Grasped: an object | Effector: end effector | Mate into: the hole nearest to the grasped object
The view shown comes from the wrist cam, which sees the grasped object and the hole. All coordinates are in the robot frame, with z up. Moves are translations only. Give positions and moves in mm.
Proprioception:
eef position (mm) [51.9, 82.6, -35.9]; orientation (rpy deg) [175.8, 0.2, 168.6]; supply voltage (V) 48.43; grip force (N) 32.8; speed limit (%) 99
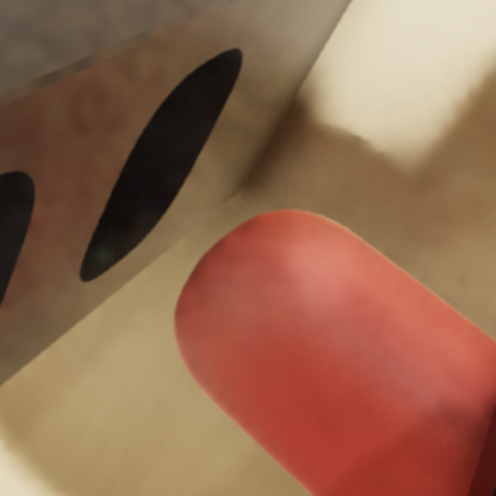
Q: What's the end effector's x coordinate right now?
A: 51.9
